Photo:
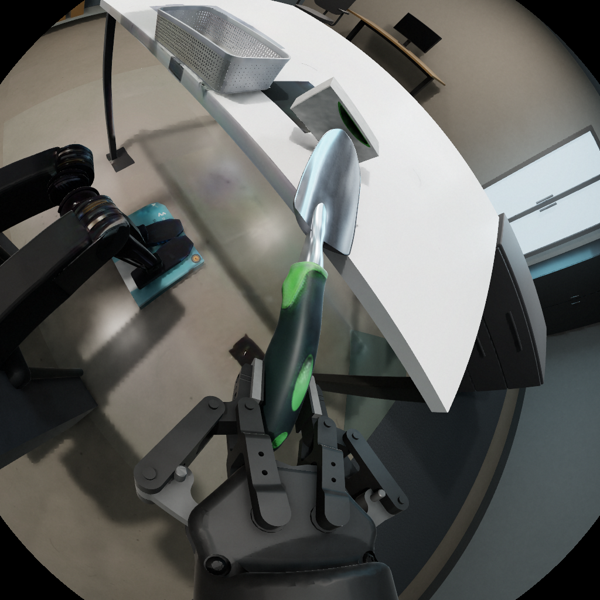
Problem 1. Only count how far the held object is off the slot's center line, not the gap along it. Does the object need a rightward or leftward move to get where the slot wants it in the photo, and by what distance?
Rightward, 3.0 mm

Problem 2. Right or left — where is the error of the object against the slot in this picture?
Left

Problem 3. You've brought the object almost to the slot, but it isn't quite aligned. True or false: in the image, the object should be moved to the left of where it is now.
False

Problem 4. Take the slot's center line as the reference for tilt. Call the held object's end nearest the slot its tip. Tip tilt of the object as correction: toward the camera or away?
As correction, the tip should be tilted 7.7° away from the camera.

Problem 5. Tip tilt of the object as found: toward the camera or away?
As found, the tip is tilted 7.7° toward the camera.

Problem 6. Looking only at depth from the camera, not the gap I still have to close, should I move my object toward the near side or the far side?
Toward the near side.

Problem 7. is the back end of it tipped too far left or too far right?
left
